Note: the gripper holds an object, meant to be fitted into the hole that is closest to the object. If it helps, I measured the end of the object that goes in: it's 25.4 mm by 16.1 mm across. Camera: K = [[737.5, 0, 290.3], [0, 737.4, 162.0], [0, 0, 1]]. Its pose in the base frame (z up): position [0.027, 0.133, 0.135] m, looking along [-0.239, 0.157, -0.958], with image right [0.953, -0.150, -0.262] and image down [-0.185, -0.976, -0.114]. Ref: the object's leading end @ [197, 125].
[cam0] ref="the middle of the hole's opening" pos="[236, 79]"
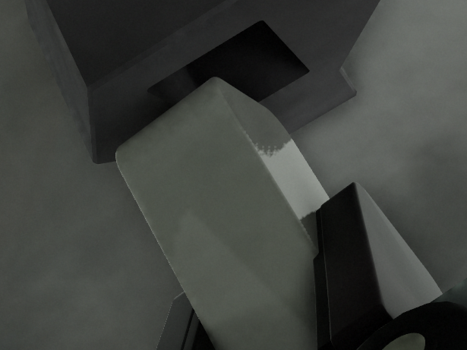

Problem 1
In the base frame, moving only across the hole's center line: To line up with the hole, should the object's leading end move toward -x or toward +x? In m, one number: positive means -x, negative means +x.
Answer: -0.0070
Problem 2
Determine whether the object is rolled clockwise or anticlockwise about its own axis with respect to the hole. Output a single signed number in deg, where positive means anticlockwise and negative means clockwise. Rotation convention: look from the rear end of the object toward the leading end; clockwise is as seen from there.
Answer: +2.8
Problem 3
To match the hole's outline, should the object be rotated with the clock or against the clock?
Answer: with
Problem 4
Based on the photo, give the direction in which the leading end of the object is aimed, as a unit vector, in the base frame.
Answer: [-0.40, 0.91, -0.08]
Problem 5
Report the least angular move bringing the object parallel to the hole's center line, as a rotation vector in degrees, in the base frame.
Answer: [4, 2, -5]
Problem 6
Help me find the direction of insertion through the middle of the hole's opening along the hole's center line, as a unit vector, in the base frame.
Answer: [-0.33, 0.94, 0.00]
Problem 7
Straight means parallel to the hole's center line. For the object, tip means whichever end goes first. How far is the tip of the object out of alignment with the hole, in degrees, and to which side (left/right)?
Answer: 3.5 degrees, left
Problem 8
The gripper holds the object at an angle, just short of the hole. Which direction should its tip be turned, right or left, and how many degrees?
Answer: Right, 3.5 degrees
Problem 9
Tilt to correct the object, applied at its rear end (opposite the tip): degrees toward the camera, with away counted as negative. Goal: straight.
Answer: -5.6°
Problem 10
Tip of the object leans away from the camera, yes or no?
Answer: Yes
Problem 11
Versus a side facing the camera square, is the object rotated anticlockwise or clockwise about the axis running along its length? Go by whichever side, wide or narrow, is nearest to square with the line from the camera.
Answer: anticlockwise
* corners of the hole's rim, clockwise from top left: [144, 90], [262, 18], [310, 71], [217, 126]
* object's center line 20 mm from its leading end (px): [269, 247]
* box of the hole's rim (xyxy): [144, 18, 310, 126]
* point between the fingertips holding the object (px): [309, 283]
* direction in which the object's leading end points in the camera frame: [-0.50, -0.81, 0.32]
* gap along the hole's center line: 0.0034 m
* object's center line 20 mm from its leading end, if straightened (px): [262, 254]
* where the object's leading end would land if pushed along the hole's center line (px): [187, 104]
